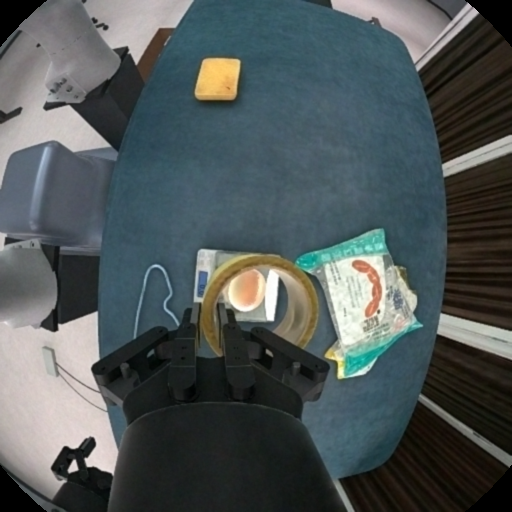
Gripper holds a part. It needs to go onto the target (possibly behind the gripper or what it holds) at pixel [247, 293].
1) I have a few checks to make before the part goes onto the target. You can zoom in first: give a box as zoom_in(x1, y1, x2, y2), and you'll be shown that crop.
zoom_in(140, 210, 310, 380)
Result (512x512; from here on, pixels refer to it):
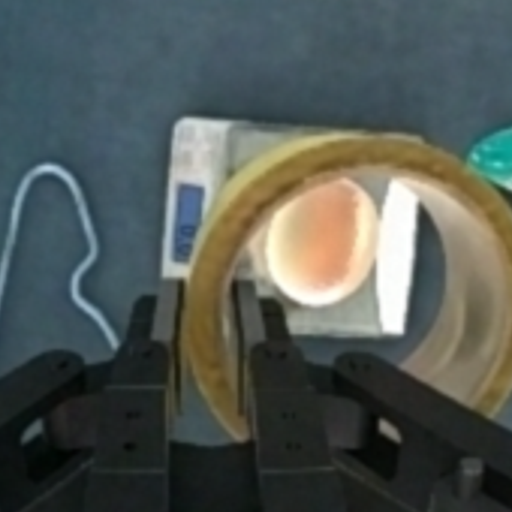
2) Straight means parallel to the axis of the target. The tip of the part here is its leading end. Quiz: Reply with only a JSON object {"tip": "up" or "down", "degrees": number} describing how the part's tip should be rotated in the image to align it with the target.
{"tip": "down", "degrees": 2.1}
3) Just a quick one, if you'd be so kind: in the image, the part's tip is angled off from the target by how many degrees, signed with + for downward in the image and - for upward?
-2.1°
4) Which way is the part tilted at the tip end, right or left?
Left
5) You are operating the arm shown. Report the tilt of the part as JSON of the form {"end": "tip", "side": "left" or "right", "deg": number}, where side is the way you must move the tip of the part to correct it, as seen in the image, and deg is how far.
{"end": "tip", "side": "right", "deg": 6.8}
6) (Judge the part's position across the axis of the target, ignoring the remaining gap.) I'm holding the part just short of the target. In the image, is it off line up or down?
down
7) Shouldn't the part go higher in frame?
Yes
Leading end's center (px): (336, 280)
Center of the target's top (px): (325, 250)
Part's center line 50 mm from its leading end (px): (370, 319)
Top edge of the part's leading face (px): (337, 133)
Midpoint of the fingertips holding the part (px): (207, 320)
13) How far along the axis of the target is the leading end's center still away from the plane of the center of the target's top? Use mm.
Can't tell exactly when looking along the axis: about 37 to 67 mm. A side view would help.
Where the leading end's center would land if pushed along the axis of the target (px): (328, 258)
